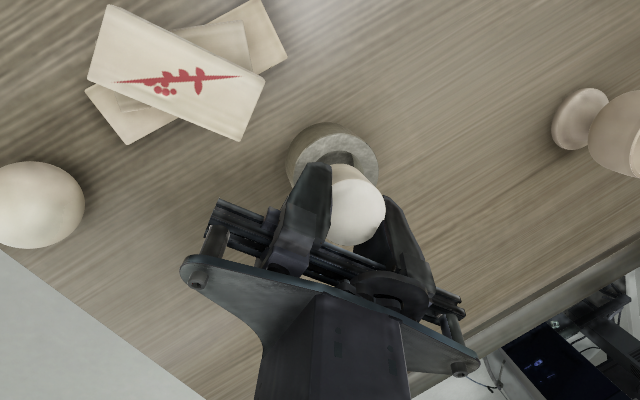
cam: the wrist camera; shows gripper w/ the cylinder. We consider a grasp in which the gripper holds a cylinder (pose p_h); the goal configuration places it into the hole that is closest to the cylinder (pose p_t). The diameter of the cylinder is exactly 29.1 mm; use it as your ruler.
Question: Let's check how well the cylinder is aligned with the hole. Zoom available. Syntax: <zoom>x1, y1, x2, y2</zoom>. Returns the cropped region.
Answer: <zoom>260, 120, 410, 270</zoom>
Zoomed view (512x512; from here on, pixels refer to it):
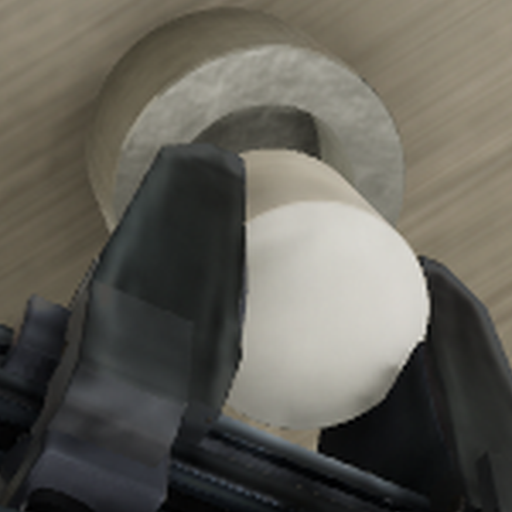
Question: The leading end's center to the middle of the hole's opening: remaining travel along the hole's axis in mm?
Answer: 20.3 mm
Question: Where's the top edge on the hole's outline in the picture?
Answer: [264, 104]
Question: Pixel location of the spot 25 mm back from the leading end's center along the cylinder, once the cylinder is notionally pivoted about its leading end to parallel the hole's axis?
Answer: [322, 326]
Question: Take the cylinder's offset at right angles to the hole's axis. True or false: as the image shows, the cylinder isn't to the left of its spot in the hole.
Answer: False
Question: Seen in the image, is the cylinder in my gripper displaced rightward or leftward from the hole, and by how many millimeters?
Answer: Leftward, 4.8 mm
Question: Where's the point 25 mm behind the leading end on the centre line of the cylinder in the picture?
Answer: [303, 306]
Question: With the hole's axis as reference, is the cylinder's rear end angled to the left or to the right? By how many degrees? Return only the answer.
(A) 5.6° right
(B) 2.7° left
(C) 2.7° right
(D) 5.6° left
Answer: D
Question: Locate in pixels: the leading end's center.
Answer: [267, 248]
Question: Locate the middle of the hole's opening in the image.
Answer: [262, 197]
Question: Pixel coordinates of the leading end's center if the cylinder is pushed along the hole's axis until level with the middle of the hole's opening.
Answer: [232, 199]
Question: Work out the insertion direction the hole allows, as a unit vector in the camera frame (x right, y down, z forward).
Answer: [-0.22, -0.40, 0.89]
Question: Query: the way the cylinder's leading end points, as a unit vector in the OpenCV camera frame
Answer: [-0.13, -0.30, 0.94]
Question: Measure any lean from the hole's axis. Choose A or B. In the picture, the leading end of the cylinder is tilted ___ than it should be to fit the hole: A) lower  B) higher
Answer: A
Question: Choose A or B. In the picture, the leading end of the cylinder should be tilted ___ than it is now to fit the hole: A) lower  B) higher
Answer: B
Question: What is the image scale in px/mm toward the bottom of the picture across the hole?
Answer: 5.9
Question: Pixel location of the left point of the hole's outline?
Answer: [168, 205]
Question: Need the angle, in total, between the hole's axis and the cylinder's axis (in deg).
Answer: 8.7°
